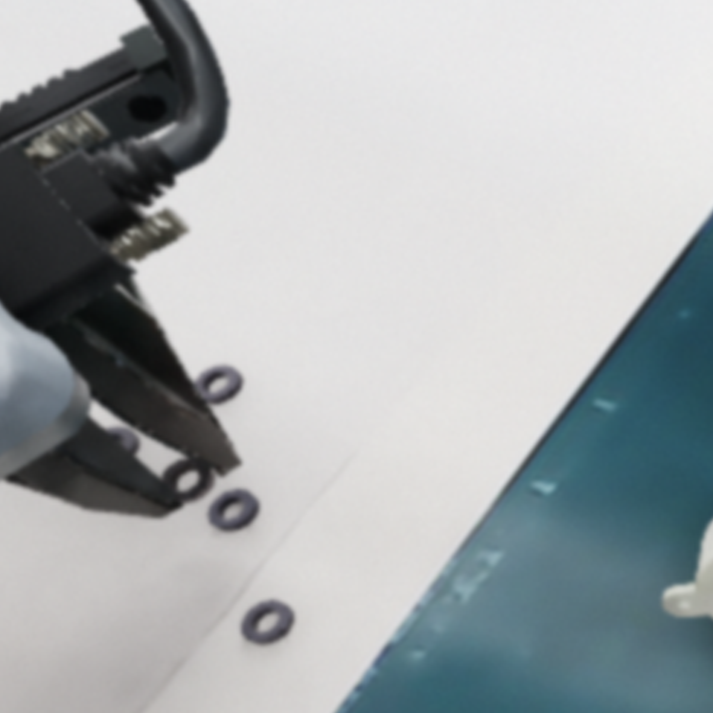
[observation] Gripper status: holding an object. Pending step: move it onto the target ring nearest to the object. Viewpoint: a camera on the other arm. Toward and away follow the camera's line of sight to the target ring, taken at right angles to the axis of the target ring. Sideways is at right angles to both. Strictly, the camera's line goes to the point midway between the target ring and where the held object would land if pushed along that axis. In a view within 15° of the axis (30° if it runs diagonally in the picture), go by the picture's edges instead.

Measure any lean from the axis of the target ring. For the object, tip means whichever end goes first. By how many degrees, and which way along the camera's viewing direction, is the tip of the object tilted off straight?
7° away from the camera
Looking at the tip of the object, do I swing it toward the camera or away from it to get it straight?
Toward
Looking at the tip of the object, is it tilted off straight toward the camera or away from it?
Away
